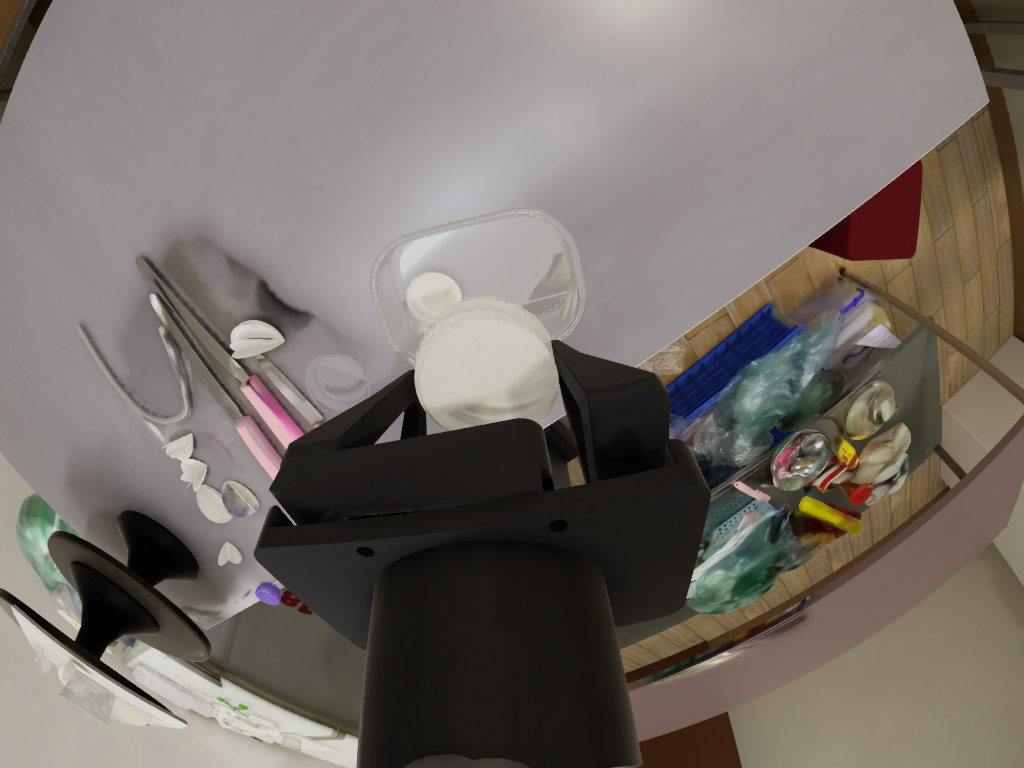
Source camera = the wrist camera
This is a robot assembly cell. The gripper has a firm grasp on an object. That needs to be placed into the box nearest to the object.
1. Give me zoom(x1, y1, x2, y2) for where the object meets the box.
zoom(250, 80, 640, 470)
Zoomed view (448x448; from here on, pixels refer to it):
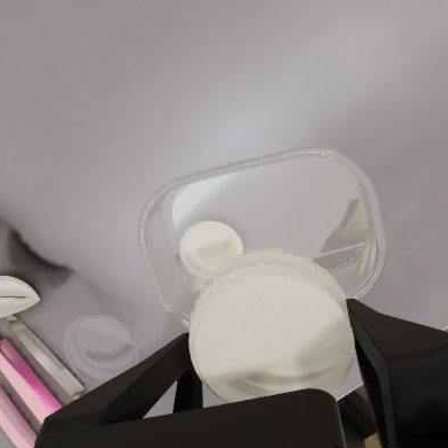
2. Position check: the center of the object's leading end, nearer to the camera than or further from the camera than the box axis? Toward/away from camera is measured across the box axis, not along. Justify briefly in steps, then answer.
Leading end at (272, 312), box at (260, 247)
Gap along the axis ≈ 102.9 mm
Pushed straight in, it lands at (279, 230)
Its miss has a component of 19.9 px nearer to the camera
Scale that way ≈ 1.67 px/mm
Offset = 19.9 / 1.67 = 11.9 mm
Answer: nearer
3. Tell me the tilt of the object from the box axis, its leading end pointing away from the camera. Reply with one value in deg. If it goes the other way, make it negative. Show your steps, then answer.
Leading end at (272, 312)
30 mm back along its center line: (269, 349)
If it were straight, that would be at (269, 354)
The difference has a component of 5.1 px nearer to the camera
At about 2.64 px/mm, that's 5.1 / 2.64 = 1.9 mm
Its tail end leans asin(1.9 / 30) = 4° that way, so its leading end points further from the camera
Answer: 4
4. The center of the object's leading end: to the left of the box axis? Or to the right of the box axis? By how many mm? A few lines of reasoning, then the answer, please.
Leading end at (272, 312), box at (260, 247)
Gap along the axis ≈ 102.9 mm
Pushed straight in, it lands at (279, 230)
Its miss has a component of 16.5 px to the right
Scale that way ≈ 1.77 px/mm
Offset = 16.5 / 1.77 = 9.3 mm
Answer: right, 9.3 mm
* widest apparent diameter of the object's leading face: 137 px
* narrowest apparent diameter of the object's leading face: 124 px
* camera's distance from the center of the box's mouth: 29.1 cm
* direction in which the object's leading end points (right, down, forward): [-0.02, -0.46, 0.89]
